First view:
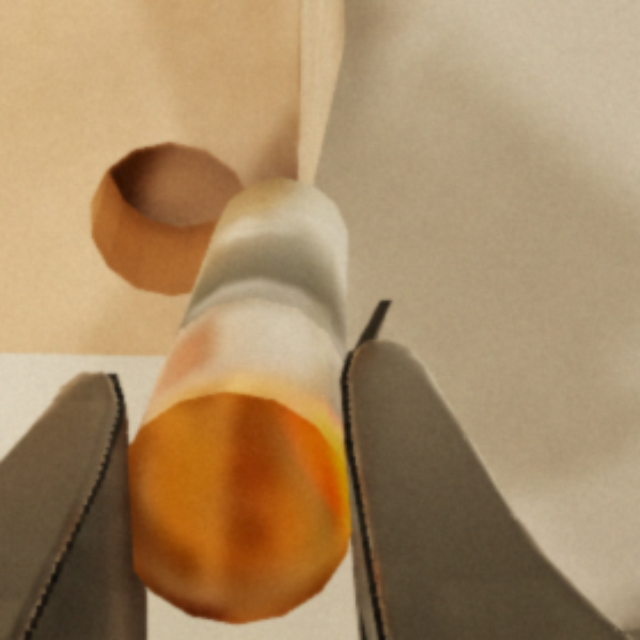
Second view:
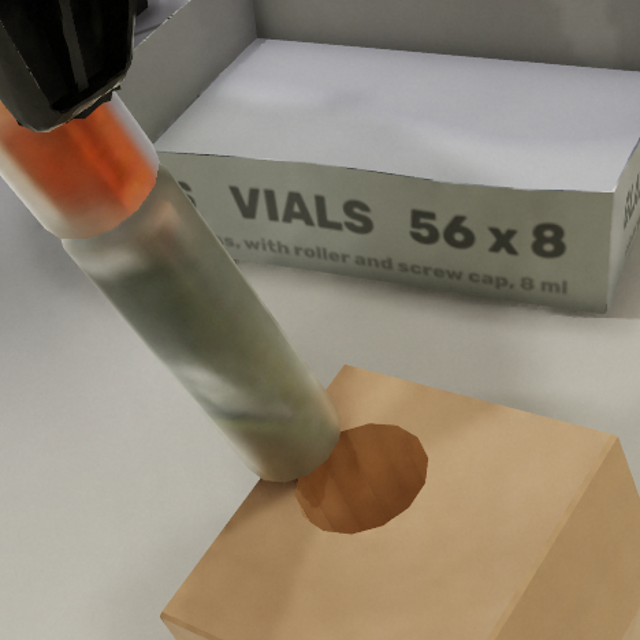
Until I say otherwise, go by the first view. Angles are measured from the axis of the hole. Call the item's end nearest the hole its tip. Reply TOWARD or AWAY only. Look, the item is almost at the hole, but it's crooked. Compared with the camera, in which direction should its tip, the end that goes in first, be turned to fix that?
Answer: TOWARD
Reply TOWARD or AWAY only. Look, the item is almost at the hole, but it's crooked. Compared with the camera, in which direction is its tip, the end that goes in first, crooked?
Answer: AWAY
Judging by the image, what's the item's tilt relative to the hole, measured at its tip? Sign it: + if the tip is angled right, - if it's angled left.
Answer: 3°
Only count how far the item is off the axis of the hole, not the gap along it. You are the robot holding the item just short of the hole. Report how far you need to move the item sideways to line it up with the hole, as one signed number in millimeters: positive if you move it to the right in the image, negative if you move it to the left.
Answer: -12.3 mm
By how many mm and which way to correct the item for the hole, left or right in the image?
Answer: 12.3 mm left
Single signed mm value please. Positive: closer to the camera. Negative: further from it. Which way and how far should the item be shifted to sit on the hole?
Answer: 1.1
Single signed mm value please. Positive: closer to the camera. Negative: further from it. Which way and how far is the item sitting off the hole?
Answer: -1.1
